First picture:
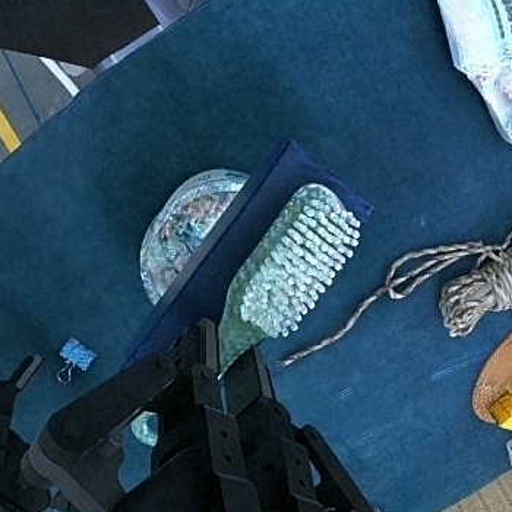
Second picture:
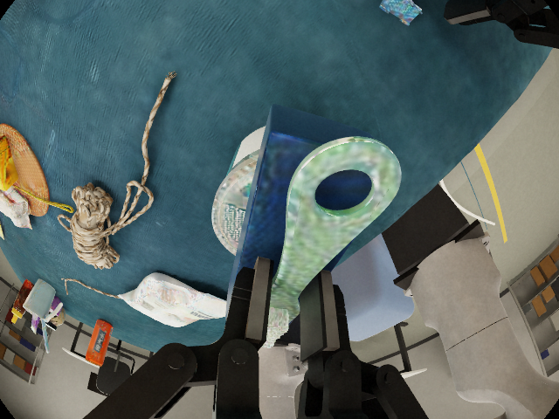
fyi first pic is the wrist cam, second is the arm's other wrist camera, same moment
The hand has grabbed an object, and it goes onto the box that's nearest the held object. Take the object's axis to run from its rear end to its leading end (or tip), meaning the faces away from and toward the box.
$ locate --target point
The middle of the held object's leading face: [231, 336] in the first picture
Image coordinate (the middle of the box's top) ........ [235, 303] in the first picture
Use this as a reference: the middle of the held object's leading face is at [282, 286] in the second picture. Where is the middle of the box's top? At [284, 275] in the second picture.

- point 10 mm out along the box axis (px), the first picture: [236, 313]
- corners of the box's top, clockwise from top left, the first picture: [291, 140], [377, 209], [194, 418], [115, 376]
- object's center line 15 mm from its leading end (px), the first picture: [234, 353]
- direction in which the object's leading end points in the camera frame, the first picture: [-0.10, -0.25, 0.96]
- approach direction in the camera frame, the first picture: [-0.03, -0.31, 0.95]
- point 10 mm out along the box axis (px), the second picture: [284, 291]
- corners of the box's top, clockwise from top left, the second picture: [269, 128], [402, 167], [289, 327], [225, 320]
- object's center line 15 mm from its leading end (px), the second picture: [281, 315]
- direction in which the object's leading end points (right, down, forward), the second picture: [0.02, -0.71, 0.70]
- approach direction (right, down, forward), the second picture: [-0.02, -0.65, 0.76]
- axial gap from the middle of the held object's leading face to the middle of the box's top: 14 mm
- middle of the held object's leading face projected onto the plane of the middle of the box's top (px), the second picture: [281, 264]
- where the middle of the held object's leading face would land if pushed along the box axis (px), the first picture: [230, 322]
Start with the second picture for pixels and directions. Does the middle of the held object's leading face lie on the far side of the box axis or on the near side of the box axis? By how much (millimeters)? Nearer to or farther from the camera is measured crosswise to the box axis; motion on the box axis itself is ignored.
near side, 11 mm
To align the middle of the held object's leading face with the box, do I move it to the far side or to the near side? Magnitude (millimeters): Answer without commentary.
far side, 11 mm
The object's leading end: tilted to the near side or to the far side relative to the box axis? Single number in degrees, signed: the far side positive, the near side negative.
-5
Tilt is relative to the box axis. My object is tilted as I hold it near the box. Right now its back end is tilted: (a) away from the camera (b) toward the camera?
a
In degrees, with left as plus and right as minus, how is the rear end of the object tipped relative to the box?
+3°
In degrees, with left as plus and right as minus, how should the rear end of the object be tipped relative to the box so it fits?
-3°
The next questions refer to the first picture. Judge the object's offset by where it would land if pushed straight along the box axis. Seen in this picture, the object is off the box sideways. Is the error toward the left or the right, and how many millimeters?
Toward the left, 3 mm
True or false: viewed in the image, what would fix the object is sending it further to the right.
True
